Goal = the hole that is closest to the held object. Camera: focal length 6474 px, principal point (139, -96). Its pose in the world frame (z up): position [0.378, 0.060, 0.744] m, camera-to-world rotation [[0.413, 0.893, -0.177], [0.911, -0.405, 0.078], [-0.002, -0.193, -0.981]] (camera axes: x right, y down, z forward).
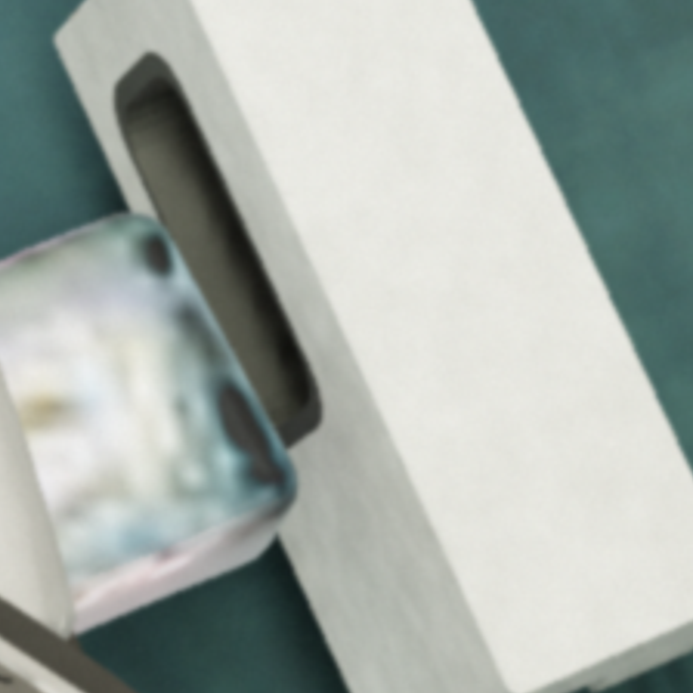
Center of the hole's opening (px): (215, 253)
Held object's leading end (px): (221, 369)
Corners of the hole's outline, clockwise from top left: (166, 63), (318, 395), (264, 439), (116, 115)
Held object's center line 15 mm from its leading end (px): (98, 421)
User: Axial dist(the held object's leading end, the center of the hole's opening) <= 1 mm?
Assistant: No
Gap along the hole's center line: 6 mm
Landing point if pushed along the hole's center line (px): (274, 347)
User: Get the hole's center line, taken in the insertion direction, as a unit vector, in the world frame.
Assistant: [0.00, 0.96, -0.28]
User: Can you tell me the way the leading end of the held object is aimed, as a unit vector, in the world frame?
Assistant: [-0.01, 0.96, -0.29]
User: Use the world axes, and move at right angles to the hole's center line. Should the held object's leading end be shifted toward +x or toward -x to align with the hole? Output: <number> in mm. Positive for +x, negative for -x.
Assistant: -12
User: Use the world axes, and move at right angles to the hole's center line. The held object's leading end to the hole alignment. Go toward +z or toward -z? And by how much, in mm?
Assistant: 4 mm -z
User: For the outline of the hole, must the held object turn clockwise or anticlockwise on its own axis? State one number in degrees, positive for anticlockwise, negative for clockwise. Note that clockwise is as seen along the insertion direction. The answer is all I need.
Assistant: -11
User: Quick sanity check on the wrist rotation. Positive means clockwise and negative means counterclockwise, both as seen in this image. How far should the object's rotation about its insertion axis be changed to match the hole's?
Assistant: 11°
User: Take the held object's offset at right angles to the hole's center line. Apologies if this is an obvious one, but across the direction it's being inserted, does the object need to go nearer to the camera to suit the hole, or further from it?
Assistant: further
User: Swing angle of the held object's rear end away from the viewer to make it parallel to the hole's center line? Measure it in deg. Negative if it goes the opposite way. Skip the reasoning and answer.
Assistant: 1
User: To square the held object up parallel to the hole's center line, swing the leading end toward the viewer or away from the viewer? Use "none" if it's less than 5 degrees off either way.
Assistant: none
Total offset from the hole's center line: 13 mm
